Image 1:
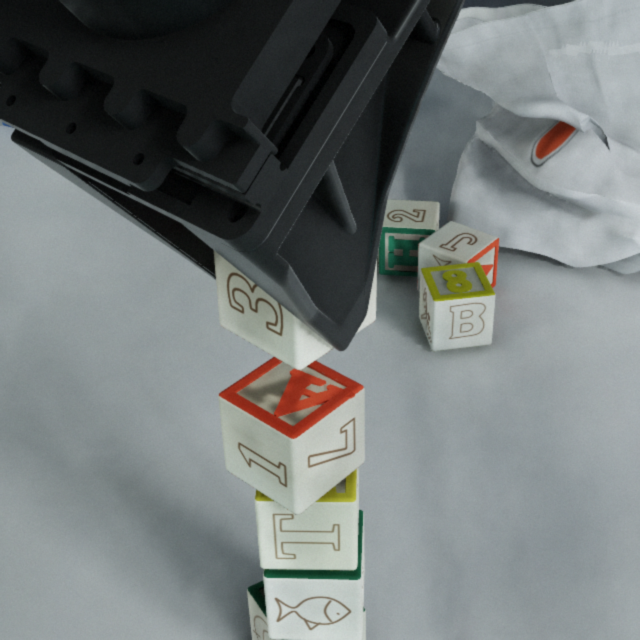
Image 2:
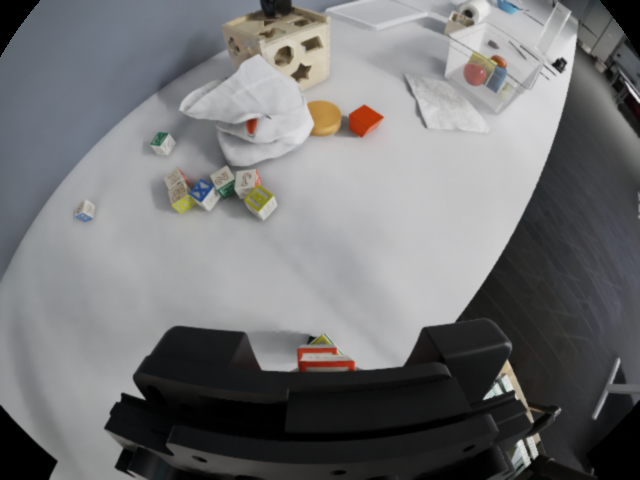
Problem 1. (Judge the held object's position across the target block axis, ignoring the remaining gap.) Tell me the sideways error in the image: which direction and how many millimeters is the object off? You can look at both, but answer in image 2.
Right, 5.7 mm
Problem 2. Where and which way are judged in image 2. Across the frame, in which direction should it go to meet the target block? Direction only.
left
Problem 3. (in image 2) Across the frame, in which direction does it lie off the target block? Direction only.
right
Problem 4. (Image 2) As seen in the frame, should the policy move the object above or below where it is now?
Above
